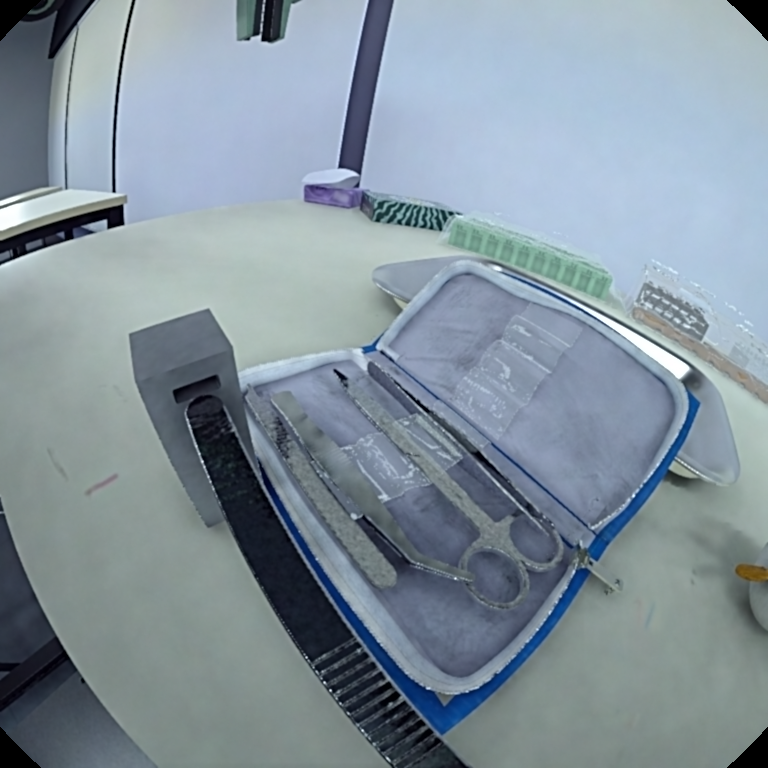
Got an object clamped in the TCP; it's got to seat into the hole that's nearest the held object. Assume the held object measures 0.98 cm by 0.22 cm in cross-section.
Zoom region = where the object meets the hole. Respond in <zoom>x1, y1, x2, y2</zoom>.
<zoom>140, 350, 290, 500</zoom>
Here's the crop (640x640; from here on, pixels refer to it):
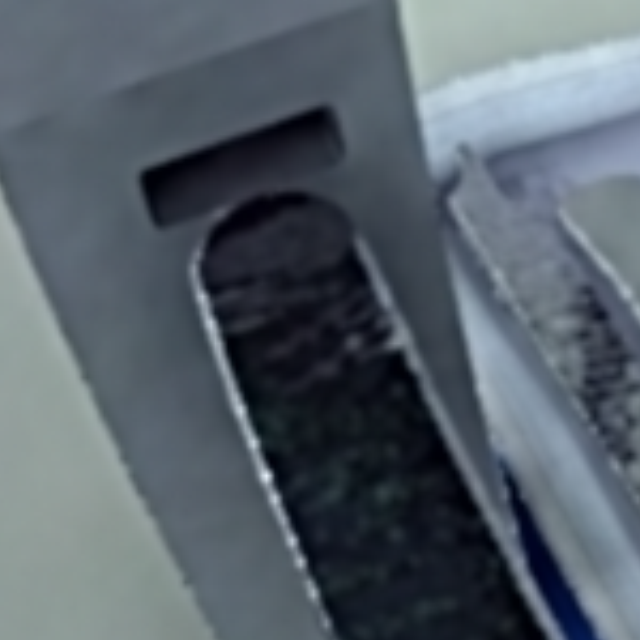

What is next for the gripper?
Swing the object's tail end 3.4° closer to the camera, pivoting on its leading end. Turn it 2.5° clockwise, as seen from its tail end. Shift the object 0.24 cm closer to the camera. Then push it straight in.

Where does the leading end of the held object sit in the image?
(255,207)

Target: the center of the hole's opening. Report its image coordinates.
(244,167)

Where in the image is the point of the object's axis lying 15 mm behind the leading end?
(331,397)

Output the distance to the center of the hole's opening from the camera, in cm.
8.7 cm

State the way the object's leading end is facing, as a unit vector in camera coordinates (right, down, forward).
[-0.59, -0.59, 0.55]

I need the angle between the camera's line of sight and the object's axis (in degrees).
41.8

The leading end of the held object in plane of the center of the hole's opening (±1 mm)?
Yes

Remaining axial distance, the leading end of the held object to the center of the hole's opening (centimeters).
0.07 cm

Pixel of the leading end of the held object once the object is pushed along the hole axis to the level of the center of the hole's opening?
(252,200)

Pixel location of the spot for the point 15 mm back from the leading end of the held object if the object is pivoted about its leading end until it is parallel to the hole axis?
(333,382)
